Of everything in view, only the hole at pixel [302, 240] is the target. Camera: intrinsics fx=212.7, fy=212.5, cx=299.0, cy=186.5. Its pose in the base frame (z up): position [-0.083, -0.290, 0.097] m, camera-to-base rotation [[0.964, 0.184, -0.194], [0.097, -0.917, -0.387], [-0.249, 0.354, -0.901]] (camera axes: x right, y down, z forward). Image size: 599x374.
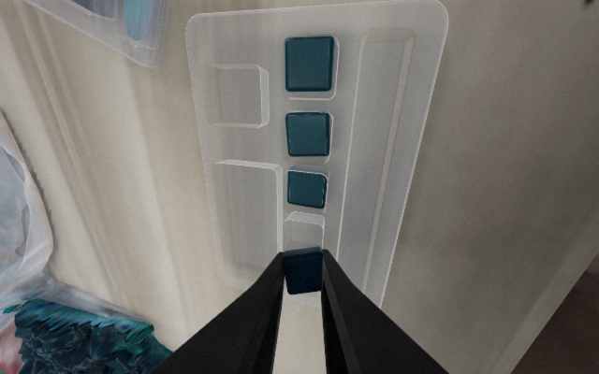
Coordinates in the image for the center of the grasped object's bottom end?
[305, 265]
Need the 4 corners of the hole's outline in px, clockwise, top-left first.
[282, 219], [324, 225], [320, 261], [282, 253]
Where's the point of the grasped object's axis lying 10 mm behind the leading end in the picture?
[305, 275]
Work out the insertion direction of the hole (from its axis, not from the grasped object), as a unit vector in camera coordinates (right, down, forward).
[0.25, -0.35, 0.90]
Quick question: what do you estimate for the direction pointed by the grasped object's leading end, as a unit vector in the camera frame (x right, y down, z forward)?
[0.01, -0.14, 0.99]
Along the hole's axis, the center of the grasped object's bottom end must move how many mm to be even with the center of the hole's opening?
7 mm
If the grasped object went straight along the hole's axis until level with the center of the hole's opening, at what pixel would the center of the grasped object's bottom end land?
[308, 255]
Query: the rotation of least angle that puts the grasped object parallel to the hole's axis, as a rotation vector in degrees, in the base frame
[15, -12, 0]
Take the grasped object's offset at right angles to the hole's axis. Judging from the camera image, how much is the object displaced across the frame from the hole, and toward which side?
6 mm toward the right
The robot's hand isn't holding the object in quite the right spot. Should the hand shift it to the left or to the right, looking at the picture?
It should shift it to the left.
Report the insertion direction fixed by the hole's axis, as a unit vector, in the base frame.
[0.00, 0.00, -1.00]
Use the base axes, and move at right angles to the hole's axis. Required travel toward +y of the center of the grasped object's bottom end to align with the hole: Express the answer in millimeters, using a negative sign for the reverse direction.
+9
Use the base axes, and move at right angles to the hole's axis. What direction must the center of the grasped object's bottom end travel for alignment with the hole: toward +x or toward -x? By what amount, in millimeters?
-x, 4 mm
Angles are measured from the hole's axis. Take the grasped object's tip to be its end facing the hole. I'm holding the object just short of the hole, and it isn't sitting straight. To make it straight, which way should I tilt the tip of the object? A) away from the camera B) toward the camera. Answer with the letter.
B
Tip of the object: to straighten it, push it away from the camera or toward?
Toward
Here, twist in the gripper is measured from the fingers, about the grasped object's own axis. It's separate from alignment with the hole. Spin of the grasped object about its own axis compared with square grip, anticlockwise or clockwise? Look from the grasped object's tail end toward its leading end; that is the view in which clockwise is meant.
Anticlockwise
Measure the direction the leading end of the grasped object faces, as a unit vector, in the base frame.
[-0.21, -0.26, -0.94]
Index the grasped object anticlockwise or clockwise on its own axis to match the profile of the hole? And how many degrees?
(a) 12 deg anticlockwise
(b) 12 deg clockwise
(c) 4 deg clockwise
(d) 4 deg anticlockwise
b
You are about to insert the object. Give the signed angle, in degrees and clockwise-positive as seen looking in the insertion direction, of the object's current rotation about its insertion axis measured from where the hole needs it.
-12°
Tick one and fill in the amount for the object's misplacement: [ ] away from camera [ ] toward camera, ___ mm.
Away from camera, 8 mm
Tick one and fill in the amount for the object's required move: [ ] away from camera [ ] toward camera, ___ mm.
Toward camera, 8 mm
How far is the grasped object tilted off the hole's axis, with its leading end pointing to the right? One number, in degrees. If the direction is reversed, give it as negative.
-9
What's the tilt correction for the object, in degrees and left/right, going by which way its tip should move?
9° right
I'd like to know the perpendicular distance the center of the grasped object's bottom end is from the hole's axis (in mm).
10 mm
